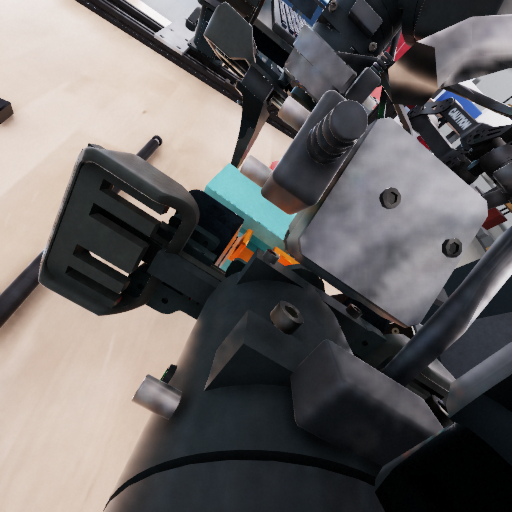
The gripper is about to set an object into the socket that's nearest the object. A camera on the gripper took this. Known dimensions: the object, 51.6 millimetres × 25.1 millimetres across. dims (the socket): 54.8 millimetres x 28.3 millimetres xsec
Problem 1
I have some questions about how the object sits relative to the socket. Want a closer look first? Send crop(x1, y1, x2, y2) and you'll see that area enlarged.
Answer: crop(200, 150, 370, 320)
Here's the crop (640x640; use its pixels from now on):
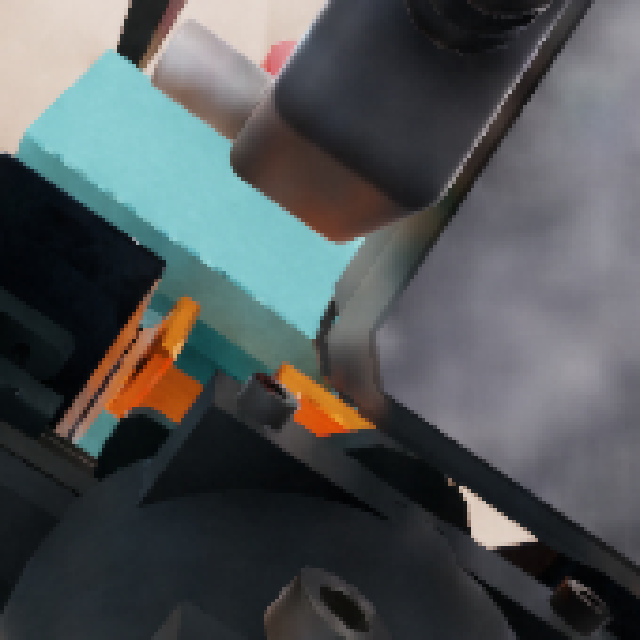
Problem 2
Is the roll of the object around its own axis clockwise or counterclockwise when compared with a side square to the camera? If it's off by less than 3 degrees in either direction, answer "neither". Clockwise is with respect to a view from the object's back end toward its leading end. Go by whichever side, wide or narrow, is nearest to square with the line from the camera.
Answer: Clockwise
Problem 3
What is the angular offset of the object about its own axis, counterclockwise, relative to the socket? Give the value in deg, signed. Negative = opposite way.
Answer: 0
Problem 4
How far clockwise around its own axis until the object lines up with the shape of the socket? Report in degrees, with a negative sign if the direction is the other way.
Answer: 0
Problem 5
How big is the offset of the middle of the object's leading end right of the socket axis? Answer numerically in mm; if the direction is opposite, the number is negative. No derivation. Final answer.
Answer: 5.5
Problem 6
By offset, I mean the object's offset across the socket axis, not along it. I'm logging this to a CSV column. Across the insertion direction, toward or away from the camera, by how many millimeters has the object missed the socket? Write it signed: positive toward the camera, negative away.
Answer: 7.8
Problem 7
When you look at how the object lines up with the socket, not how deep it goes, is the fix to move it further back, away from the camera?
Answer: Yes
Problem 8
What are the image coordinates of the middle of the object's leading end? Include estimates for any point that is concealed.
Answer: [256, 390]
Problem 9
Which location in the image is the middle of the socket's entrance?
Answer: [228, 393]
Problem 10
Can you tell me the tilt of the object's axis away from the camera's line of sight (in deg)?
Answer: 46 degrees
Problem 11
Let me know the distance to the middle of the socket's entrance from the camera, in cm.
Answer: 19.8 cm
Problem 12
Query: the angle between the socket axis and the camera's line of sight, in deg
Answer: 47 degrees
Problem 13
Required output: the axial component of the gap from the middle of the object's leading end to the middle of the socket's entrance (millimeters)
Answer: 3.0 mm
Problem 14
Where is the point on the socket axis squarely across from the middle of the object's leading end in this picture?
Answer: [224, 402]
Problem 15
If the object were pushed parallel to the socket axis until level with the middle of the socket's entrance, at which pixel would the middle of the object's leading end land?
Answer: [260, 382]
